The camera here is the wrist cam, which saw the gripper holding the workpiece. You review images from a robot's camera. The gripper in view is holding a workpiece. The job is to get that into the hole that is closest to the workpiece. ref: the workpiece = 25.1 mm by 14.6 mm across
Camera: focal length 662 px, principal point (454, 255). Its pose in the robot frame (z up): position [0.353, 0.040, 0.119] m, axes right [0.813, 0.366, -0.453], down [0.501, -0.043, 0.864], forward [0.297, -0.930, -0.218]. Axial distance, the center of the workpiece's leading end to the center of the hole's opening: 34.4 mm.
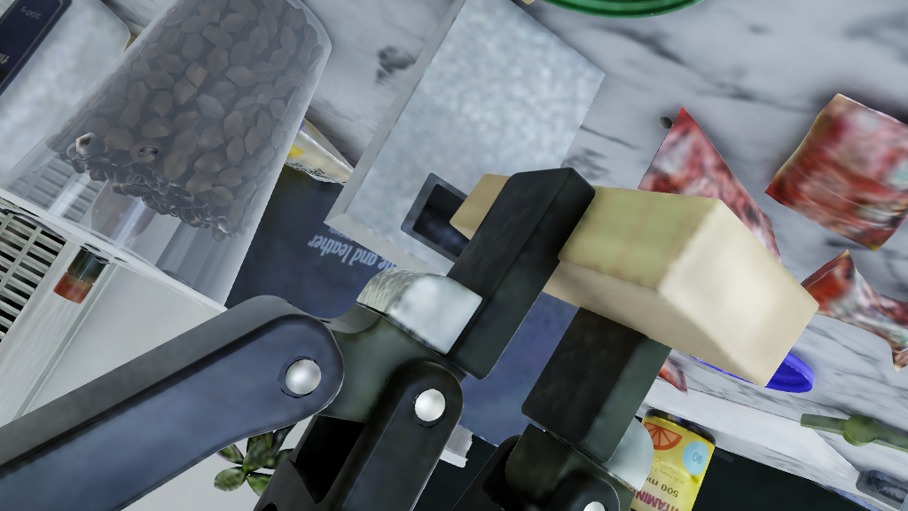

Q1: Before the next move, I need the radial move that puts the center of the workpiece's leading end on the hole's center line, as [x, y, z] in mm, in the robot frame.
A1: [1.2, 0.0, -3.9]

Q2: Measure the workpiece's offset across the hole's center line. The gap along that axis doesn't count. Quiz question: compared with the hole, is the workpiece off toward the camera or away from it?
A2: Toward it

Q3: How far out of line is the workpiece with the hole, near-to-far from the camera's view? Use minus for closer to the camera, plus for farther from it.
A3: -3.5 mm

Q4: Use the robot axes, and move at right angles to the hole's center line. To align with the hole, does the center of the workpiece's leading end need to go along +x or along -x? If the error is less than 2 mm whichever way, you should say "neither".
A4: neither

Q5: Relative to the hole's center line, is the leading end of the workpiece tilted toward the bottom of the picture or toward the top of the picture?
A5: up

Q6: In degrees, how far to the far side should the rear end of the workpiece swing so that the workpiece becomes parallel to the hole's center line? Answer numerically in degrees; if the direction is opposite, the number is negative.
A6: 3

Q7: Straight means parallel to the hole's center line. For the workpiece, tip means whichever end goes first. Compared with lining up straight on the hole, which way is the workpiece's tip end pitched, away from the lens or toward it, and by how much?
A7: Away from the lens, 3°

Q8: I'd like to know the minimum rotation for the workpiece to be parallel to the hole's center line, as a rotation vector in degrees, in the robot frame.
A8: [-10, 0, 5]

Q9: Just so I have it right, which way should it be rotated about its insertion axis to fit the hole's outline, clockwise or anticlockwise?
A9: Anticlockwise

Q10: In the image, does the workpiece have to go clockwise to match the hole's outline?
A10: No.
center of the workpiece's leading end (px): (503, 229)
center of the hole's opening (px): (461, 229)
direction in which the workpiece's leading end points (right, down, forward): [-0.35, -0.16, 0.92]
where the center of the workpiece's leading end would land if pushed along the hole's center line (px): (451, 238)
